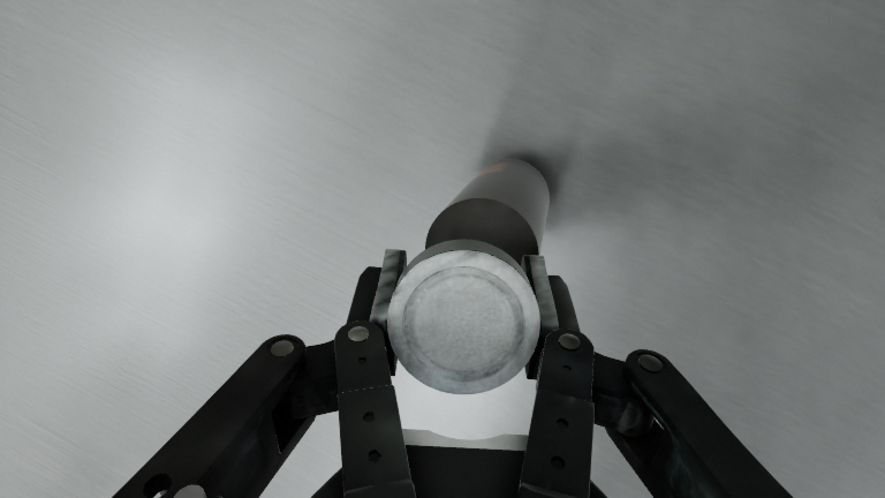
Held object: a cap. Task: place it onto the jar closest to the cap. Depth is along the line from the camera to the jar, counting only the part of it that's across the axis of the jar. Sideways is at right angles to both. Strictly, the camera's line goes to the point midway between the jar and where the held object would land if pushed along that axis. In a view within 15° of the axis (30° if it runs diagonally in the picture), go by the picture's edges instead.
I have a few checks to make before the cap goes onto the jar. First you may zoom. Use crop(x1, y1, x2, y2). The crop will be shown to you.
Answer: crop(370, 90, 700, 420)
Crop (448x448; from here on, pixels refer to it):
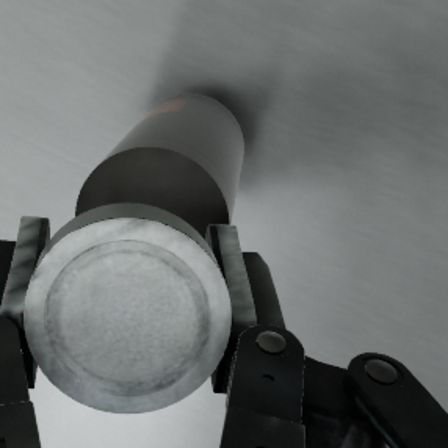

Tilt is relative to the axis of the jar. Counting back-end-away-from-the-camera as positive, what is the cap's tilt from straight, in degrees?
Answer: -9 degrees

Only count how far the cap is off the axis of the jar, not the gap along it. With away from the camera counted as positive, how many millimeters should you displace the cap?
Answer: -3 mm

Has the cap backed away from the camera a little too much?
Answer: Yes

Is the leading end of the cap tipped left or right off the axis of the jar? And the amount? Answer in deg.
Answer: left, 9 deg

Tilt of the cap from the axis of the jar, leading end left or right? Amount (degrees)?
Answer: left, 9 deg
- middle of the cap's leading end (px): [126, 296]
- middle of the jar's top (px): [150, 223]
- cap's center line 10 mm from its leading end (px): [127, 314]
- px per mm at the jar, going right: 3.9
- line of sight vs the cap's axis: 21 deg
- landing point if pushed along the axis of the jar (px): [154, 236]
